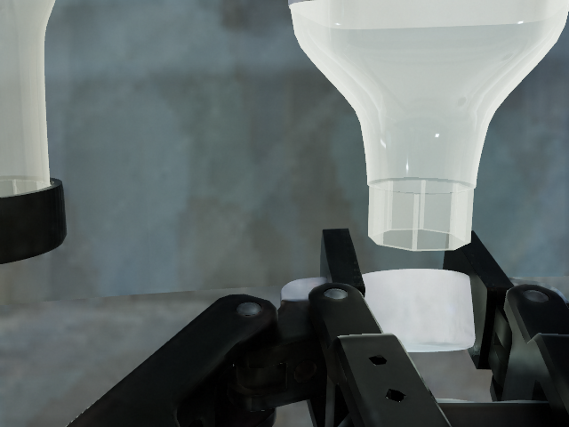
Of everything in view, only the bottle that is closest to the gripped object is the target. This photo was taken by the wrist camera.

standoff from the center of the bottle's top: 11.3 mm
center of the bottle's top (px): (418, 238)
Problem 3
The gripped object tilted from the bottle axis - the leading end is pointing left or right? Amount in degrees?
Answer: left, 6°
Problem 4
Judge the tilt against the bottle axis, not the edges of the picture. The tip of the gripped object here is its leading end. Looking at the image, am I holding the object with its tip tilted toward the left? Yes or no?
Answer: Yes
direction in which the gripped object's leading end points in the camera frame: [0.01, -0.96, 0.29]
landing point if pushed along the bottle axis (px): (410, 238)
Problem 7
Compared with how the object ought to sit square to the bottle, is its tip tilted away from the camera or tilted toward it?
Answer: Away from the camera
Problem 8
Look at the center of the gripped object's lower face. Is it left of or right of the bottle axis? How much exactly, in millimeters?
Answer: left, 1.9 mm
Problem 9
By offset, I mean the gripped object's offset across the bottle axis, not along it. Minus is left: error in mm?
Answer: -1.9 mm
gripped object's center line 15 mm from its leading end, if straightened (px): (406, 335)
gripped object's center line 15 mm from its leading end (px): (411, 340)
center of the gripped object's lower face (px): (408, 280)
